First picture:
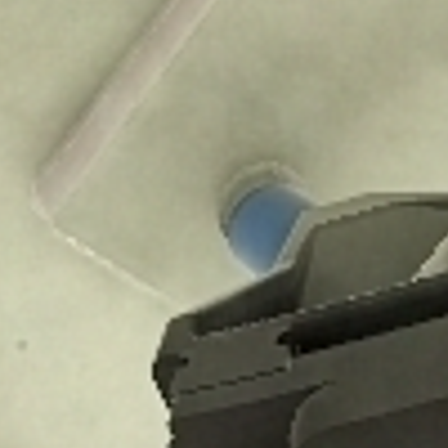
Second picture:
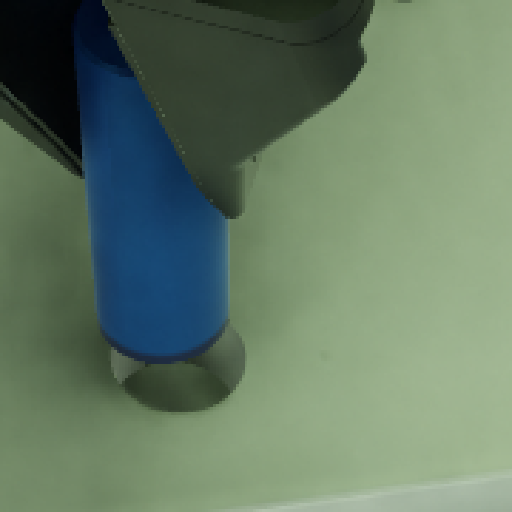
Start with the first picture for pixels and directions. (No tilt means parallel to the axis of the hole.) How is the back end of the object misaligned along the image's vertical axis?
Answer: Tilted up
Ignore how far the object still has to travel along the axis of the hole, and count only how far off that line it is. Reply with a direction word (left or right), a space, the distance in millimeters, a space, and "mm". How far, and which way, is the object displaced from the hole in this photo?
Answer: left 2.9 mm
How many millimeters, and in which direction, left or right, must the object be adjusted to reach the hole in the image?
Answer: 2.9 mm, right
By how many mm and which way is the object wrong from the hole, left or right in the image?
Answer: 2.9 mm left
